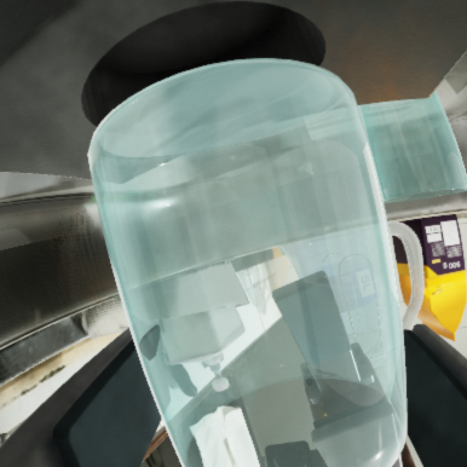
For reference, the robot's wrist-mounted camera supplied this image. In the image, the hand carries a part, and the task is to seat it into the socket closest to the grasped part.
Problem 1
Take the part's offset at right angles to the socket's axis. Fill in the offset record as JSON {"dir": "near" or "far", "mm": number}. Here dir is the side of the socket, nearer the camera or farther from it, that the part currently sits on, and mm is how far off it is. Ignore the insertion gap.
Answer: {"dir": "near", "mm": 6.1}
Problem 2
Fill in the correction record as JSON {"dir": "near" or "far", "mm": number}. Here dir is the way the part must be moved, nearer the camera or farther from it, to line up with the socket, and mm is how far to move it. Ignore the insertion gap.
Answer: {"dir": "far", "mm": 6.1}
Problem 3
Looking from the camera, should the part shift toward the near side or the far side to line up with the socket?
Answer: Far side
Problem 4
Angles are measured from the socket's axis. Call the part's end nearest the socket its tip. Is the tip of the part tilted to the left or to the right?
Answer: The tip is tilted to the right.
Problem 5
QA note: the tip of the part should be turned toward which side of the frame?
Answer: Left
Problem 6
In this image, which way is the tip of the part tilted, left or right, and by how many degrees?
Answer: Right, 2.9 degrees
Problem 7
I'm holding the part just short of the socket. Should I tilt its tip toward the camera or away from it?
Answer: Away from the camera.
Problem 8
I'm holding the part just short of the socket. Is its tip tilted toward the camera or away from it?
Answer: Toward the camera.
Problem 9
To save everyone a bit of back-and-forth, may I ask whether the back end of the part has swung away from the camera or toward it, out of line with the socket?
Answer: Away
